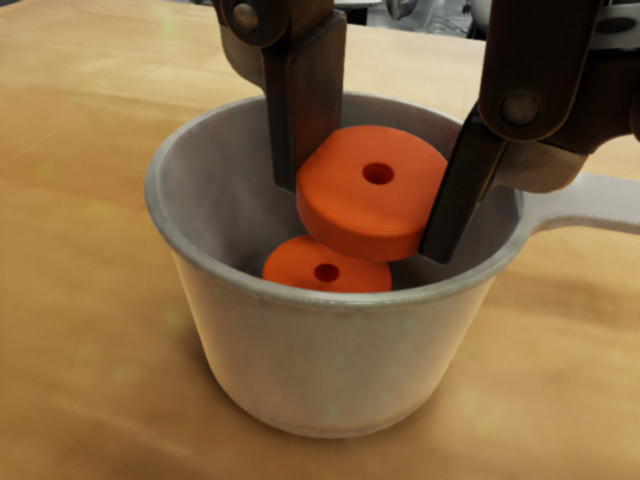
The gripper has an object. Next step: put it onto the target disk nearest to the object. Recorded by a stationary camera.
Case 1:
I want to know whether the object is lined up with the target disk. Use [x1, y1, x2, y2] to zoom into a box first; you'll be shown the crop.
[270, 100, 590, 420]
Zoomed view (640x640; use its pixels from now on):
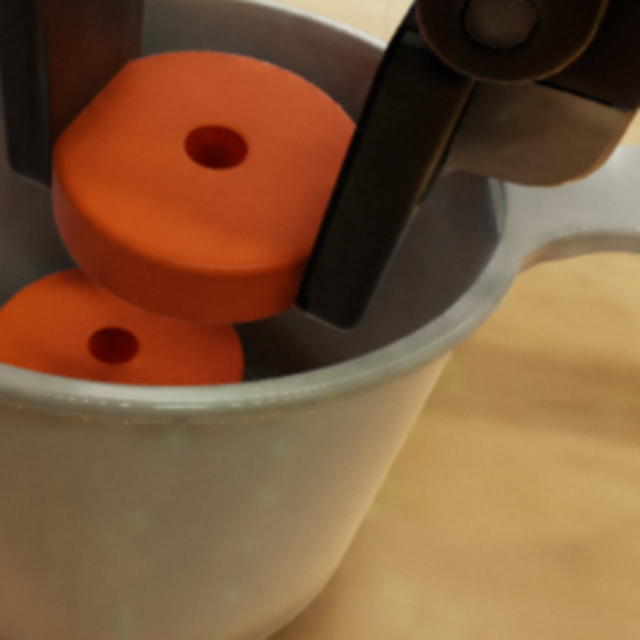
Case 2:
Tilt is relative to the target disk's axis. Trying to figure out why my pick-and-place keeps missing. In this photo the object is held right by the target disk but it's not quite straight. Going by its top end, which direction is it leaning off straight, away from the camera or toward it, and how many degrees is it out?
Toward the camera, 11°
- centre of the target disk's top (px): (114,345)
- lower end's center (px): (201,206)
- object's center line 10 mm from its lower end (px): (212,147)
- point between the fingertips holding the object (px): (204,203)
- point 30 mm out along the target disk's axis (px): (127,167)
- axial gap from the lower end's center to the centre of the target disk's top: 25 mm
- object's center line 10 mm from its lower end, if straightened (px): (211,137)
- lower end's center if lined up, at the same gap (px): (124,201)
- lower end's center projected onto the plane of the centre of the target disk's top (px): (181,349)
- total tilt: 11 degrees
